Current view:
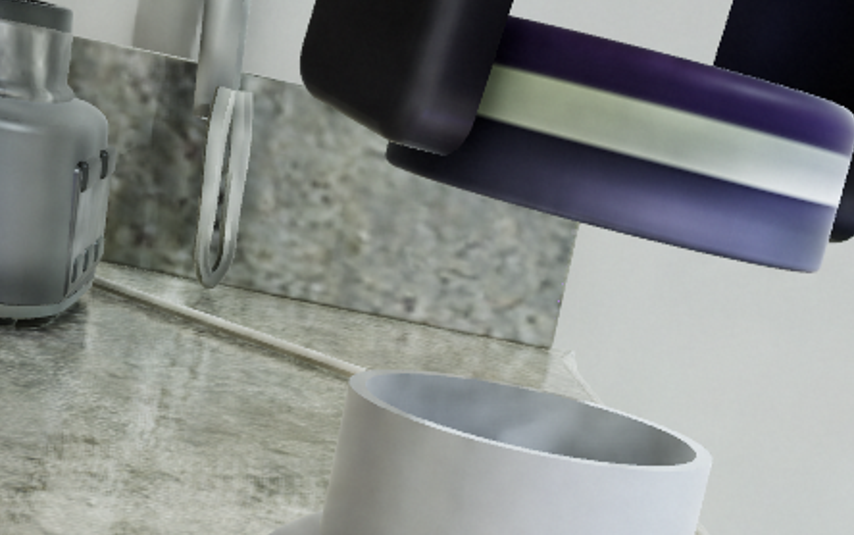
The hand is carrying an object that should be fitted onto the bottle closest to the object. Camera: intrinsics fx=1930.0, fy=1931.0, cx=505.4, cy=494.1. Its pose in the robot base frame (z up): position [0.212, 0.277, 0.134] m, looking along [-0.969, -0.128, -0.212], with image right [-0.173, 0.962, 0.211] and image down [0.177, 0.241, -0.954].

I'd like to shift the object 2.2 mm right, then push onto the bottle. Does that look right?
No. That move goes the wrong way. Move the object 2.2 mm left. Then push it straight on.

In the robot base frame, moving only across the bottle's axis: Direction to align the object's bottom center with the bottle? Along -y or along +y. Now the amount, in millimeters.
2.2 mm -y

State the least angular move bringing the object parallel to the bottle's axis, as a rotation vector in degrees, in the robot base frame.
[2, 1, 0]

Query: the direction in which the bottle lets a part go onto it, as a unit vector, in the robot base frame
[0.00, 0.00, -1.00]

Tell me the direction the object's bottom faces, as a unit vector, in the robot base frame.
[0.02, -0.03, -1.00]
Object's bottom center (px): (601, 216)
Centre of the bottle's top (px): (531, 417)
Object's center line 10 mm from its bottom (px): (630, 106)
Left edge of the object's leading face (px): (384, 160)
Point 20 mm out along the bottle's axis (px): (579, 202)
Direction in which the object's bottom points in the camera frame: [-0.25, 0.95, 0.19]
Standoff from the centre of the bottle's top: 19.2 mm
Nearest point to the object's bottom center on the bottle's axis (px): (577, 211)
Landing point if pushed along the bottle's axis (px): (555, 422)
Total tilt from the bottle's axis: 2°
